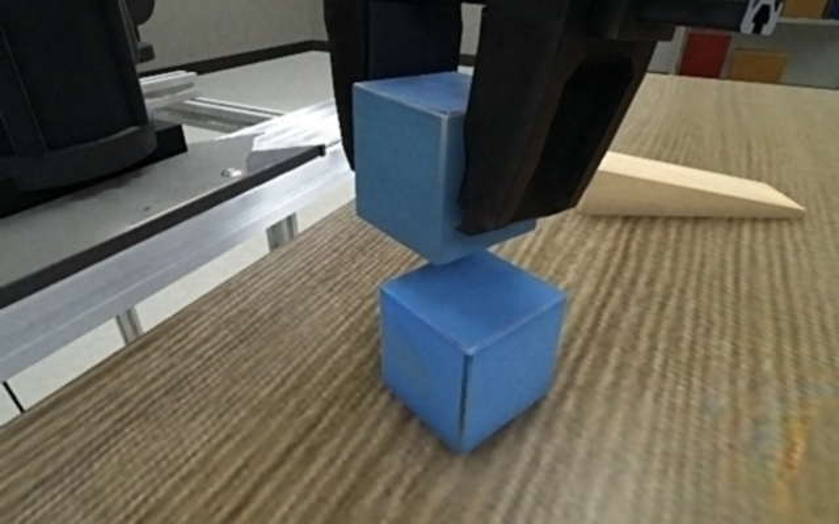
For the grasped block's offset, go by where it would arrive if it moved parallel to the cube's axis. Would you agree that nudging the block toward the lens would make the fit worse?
No
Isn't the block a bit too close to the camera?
No
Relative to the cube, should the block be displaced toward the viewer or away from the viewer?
Toward the viewer
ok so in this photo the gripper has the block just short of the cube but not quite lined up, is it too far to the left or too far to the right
too far to the left
